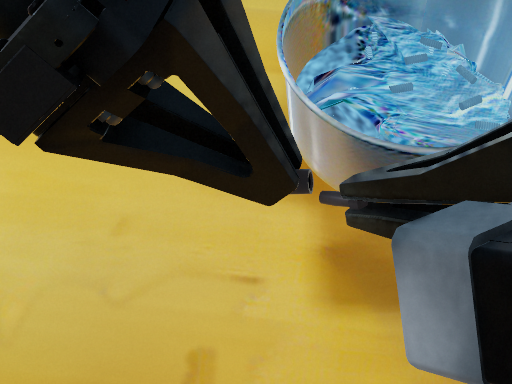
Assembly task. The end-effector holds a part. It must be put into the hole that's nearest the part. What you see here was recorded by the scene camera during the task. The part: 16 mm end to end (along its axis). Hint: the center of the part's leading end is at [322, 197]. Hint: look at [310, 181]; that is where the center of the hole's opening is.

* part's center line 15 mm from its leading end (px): [360, 201]
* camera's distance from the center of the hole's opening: 31.2 cm
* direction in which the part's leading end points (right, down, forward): [-0.77, -0.08, 0.63]
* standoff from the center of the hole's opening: 3.5 mm
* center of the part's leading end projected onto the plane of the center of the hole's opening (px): [312, 197]
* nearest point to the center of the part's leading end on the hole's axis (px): [320, 181]
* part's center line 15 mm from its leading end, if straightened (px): [366, 196]
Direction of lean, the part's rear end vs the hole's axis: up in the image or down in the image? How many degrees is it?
down, 6 degrees
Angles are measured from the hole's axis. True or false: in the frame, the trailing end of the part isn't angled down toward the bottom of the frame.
False
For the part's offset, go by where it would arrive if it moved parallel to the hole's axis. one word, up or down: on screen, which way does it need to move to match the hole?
up
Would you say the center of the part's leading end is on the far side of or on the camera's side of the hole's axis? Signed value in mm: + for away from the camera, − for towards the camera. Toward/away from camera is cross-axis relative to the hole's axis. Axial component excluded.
2.4
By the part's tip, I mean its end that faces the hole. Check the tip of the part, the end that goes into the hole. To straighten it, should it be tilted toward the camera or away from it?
Toward the camera
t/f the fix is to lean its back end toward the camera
false
